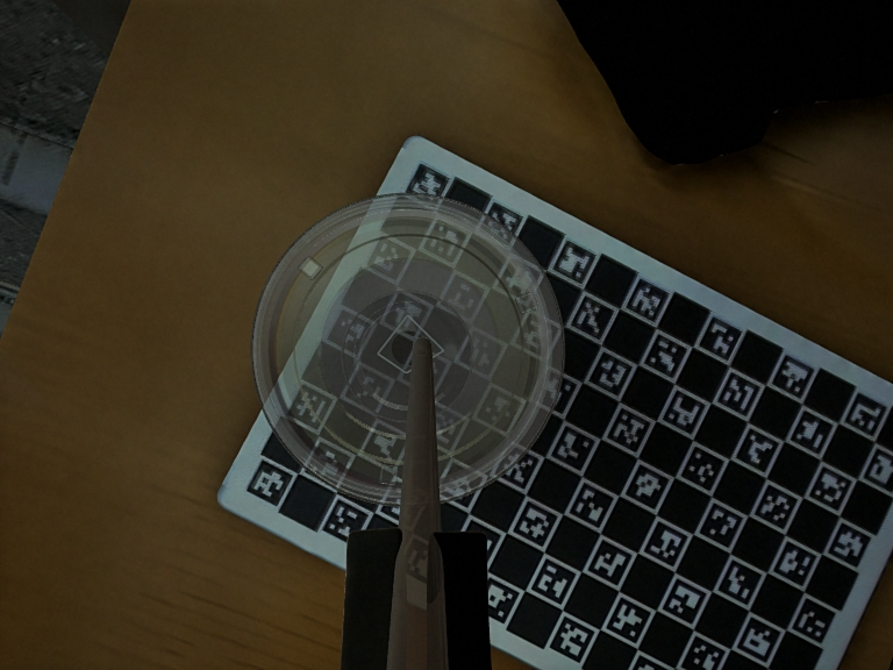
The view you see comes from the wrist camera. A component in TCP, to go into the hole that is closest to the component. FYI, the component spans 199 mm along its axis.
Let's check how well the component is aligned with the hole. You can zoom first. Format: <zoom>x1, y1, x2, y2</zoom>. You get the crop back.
<zoom>340, 290, 460, 410</zoom>
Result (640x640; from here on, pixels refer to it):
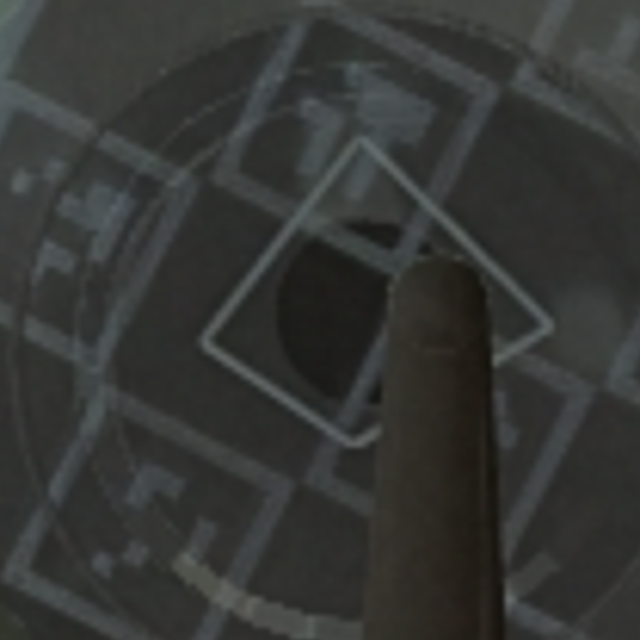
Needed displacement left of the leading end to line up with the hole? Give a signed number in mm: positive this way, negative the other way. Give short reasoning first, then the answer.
Leading end at (439, 303), hole at (384, 293)
Gap along the axis ≈ 7.5 mm
Pushed straight in, it lands at (439, 306)
Its miss has a component of 55.6 px right
Scale that way ≈ 16.56 px/mm
Offset = 55.6 / 16.56 = 3.4 mm
Answer: +3.4
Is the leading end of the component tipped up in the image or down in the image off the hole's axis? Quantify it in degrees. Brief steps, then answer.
Leading end at (439, 303)
50 mm back along its center line: (436, 500)
If it were straight, that would be at (434, 275)
The difference has a component of 224.5 px down in the image
At about 21.8 px/mm, that's 224.5 / 21.8 = 10.3 mm
Its back end leans asin(10.3 / 50) = 12° that way, so its leading end points up in the image
Answer: Up, 12°
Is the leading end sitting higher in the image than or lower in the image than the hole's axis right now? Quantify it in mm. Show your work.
Leading end at (439, 303), hole at (384, 293)
Gap along the axis ≈ 7.5 mm
Pushed straight in, it lands at (439, 306)
Its miss has a component of 12.9 px down in the image
Scale that way ≈ 16.7 px/mm
Offset = 12.9 / 16.7 = 0.8 mm
Answer: Lower, 0.8 mm
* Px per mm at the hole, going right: 16.6
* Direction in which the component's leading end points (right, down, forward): [-0.03, -0.17, 0.99]
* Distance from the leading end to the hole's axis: 3.4 mm
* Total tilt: 12°
